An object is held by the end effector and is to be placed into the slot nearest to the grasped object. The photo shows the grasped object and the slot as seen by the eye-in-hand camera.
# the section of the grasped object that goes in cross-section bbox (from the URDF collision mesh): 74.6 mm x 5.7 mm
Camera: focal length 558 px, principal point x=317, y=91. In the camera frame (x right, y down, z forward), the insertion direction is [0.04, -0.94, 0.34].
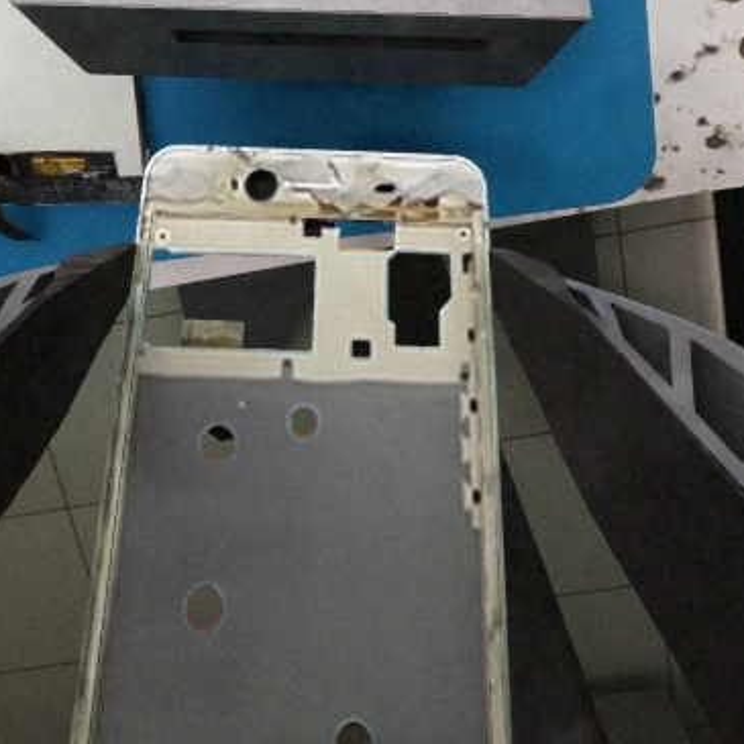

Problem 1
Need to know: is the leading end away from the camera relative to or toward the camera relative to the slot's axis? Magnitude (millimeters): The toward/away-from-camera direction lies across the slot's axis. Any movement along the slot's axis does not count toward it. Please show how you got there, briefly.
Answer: Leading end at x=317, y=151, slot at x=331, y=40
Gap along the axis ≈ 27.3 mm
Pushed straight in, it lands at x=321, y=41
Its miss has a component of 0.9 px away from the camera
Scale that way ≈ 1.77 px/mm
Offset = 0.9 / 1.77 = 0.5 mm
=> Away, 0.5 mm
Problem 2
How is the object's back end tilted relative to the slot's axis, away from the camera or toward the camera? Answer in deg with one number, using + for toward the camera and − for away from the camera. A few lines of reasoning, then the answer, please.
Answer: If it were straight, the object would be seen about 76° from end-on
It's seen about 79° from end-on
Its back end leans 79 - 76 = 3° away from the camera, so its leading end points toward the camera
=> -3
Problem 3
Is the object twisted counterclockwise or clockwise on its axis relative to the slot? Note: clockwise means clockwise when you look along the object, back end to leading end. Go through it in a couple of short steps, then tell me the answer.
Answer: Across its leading end, its midline runs from x=166, y=145 to x=468, y=157
Matched to the slot, that would run from x=167, y=146 to x=469, y=157
So it's rolled about 2° clockwise
=> Clockwise
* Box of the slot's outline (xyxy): [170, 29, 495, 51]
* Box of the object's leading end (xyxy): [163, 142, 472, 160]
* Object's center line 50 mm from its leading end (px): x=307, y=400
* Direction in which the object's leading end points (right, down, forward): [0.04, -0.96, 0.29]
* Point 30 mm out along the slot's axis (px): x=327, y=163
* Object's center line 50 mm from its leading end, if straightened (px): x=307, y=403
